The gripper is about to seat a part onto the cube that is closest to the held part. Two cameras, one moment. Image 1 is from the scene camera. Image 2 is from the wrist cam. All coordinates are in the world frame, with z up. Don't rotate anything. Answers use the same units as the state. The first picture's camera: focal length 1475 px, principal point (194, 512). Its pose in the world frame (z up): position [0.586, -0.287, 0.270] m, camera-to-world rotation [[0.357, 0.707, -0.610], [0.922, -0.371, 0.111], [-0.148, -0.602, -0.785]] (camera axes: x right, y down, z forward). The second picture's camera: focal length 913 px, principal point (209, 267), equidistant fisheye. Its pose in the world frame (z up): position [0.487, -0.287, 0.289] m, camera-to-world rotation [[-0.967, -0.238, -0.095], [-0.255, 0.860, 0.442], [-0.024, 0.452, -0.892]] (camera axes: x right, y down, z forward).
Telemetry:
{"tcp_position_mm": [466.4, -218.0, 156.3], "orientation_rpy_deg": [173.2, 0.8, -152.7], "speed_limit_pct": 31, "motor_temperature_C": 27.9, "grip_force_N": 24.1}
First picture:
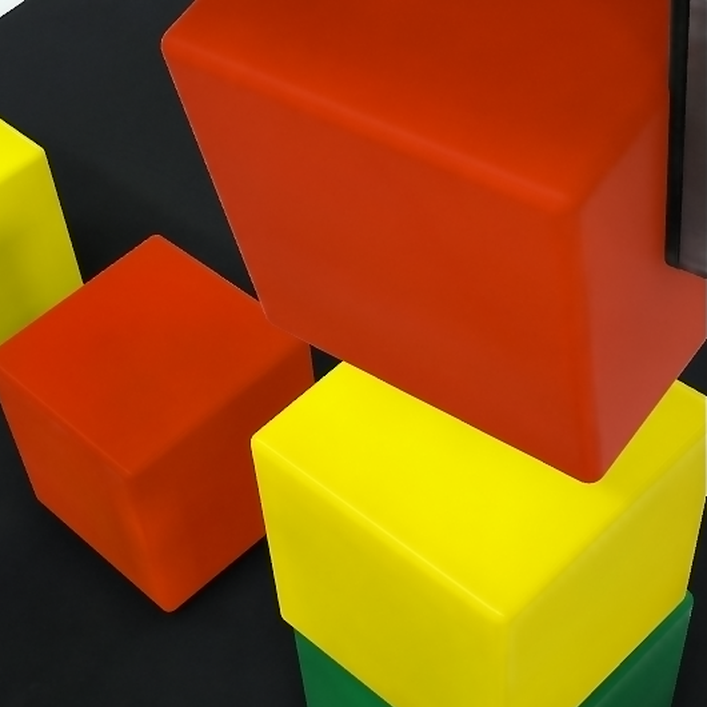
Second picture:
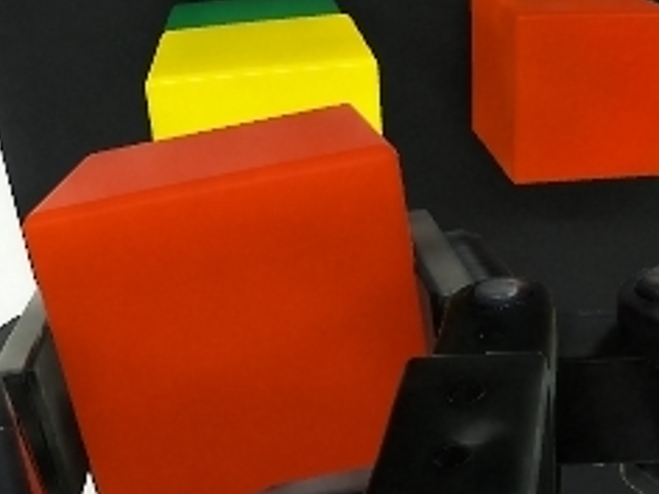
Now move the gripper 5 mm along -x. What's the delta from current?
[-5.0, 0.0, 0.0]
